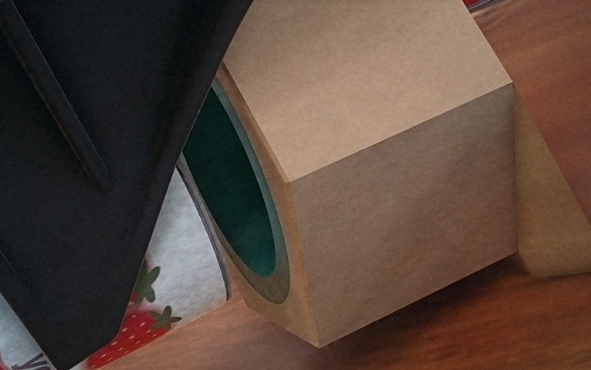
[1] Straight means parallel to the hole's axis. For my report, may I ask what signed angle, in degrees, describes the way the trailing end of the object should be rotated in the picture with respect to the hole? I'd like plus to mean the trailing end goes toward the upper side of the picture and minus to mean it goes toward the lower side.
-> +2°
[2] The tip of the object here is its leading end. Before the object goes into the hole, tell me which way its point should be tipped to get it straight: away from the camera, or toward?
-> Away
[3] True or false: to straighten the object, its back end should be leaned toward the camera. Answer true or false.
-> true
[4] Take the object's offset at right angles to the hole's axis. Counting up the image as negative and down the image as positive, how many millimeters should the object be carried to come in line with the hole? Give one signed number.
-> -3 mm
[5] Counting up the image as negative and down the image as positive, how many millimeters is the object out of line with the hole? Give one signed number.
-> +3 mm
